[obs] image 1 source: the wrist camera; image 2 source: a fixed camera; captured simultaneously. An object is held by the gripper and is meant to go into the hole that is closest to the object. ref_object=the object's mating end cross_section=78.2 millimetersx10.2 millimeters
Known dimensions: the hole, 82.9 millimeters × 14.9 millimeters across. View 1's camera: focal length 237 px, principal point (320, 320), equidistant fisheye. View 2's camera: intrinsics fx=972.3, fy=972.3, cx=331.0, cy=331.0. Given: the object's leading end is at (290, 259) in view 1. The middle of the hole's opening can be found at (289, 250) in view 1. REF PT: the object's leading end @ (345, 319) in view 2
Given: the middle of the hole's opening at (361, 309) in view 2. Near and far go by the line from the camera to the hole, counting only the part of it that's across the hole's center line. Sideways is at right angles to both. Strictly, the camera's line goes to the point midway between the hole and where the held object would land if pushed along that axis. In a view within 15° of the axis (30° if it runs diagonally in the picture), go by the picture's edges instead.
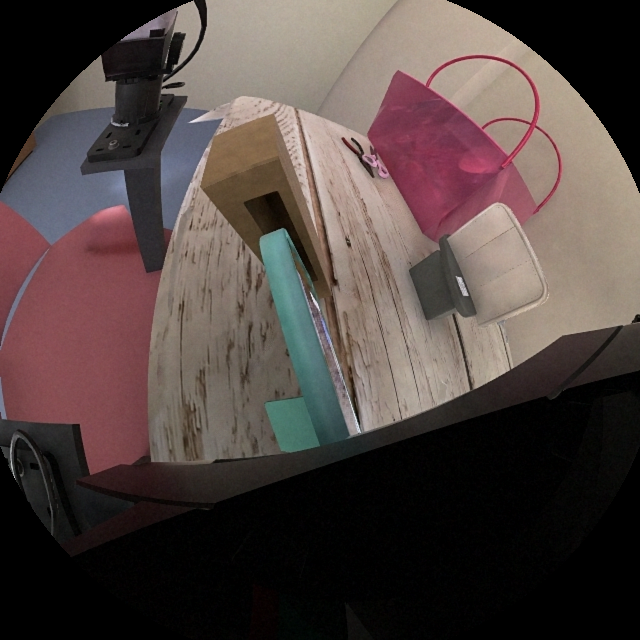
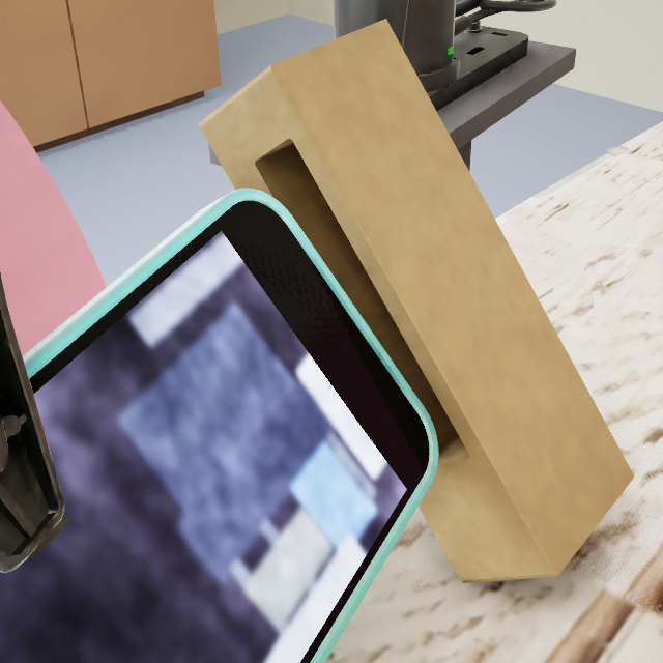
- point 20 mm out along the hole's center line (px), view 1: (294, 283)
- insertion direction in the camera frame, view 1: [-0.17, -0.94, 0.30]
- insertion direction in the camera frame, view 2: [0.62, -0.44, 0.65]
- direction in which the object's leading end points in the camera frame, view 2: [0.46, -0.54, 0.70]
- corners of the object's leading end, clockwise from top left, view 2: (249, 211), (279, 194), (438, 423), (405, 433)
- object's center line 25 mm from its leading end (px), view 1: (304, 304)
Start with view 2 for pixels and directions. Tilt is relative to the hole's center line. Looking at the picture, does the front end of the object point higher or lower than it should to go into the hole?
higher
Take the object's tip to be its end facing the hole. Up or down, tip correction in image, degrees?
Down 9.9°
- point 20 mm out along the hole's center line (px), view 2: (306, 349)
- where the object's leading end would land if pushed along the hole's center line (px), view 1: (289, 250)
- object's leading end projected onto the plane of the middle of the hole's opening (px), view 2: (360, 309)
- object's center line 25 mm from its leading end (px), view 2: (291, 383)
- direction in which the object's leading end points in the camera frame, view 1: [-0.30, -0.94, 0.16]
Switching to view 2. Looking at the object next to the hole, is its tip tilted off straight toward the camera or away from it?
Its tip is tilted off away from the camera.
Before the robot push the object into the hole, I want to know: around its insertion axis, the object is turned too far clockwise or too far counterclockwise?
Too far clockwise
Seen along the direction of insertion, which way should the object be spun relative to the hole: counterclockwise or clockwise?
It should be spun counterclockwise.
